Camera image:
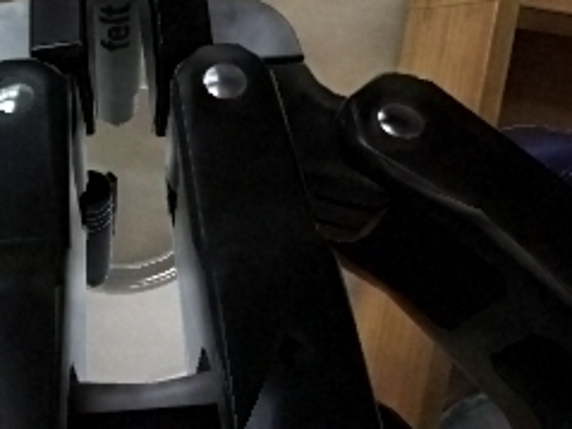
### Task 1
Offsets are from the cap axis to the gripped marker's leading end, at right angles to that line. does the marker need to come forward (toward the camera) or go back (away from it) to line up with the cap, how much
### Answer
back, 1.8 mm
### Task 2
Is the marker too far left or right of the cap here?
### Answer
right
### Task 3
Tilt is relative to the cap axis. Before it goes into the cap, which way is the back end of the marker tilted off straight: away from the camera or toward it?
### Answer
The back end is tilted 7° toward the camera.
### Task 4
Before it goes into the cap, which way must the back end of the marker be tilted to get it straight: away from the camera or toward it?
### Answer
The back end must be tilted 7° away from the camera.
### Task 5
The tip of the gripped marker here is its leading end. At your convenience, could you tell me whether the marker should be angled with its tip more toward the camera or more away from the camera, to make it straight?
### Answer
Toward
